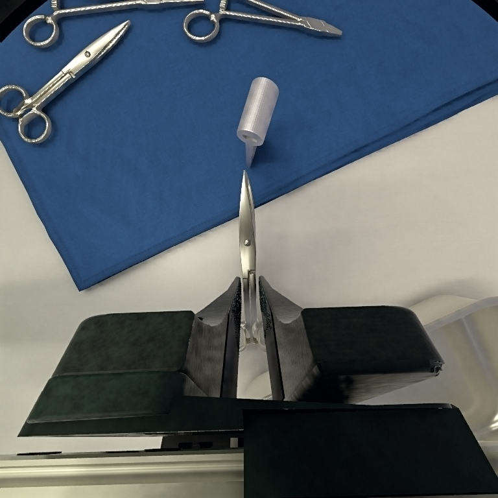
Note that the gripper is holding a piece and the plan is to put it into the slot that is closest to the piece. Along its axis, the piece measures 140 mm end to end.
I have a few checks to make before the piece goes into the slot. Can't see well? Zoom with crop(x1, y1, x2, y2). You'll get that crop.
crop(190, 130, 290, 230)
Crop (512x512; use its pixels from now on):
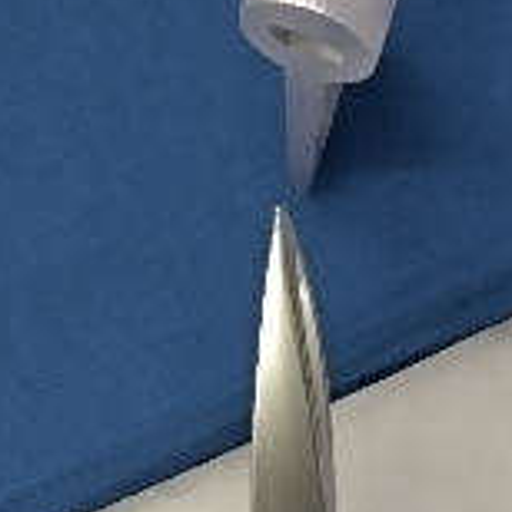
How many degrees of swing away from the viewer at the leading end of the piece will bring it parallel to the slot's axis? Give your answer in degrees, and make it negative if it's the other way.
11
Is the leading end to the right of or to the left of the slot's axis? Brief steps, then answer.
Leading end at [281, 205], slot at [306, 44]
Gap along the axis ≈ 19.4 mm
Pushed straight in, it lands at [329, 52]
Its miss has a component of 24.5 px to the right
Scale that way ≈ 8.26 px/mm
Offset = 24.5 / 8.26 = 3.0 mm
=> right
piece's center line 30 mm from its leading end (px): [291, 447]
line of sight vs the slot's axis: 66°
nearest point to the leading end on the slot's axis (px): [258, 197]
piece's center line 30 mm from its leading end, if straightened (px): [207, 436]
